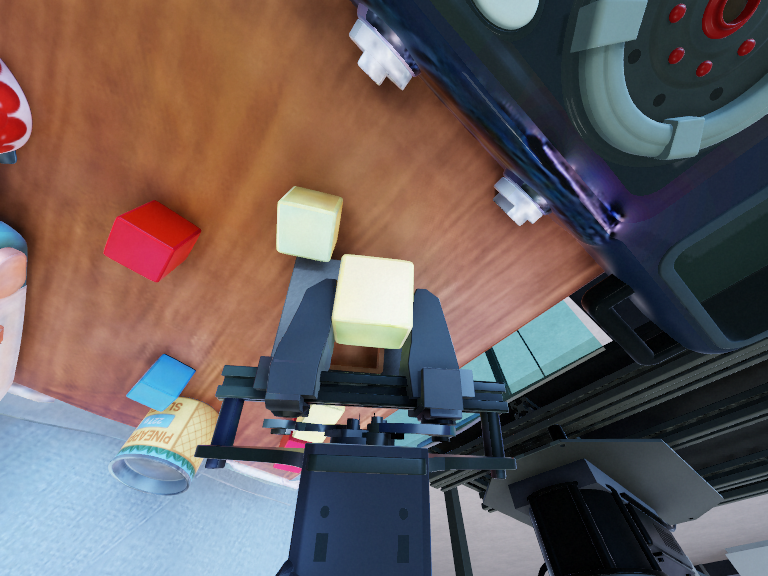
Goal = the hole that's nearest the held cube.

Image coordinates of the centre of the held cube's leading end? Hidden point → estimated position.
(371, 317)

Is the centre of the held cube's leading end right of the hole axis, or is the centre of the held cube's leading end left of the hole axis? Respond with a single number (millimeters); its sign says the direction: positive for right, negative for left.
10.4

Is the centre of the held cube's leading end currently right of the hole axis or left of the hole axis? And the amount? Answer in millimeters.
10.4 mm right

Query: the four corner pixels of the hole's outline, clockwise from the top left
(322, 303), (382, 309), (378, 368), (310, 362)

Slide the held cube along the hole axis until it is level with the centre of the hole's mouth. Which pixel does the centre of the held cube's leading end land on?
(369, 330)

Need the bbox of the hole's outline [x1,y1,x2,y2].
[310, 303, 382, 368]

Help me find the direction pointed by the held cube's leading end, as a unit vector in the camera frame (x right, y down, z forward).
[-0.09, 0.47, 0.88]

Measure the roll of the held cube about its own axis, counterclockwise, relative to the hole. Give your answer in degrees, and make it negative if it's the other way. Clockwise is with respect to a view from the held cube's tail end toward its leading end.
0

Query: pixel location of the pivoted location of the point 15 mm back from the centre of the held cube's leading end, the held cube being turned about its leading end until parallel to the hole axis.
(373, 303)

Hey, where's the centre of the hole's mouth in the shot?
(348, 334)

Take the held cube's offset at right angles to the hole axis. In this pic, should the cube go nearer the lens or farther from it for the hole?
Nearer

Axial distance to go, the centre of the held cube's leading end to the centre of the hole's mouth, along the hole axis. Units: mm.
17.6 mm
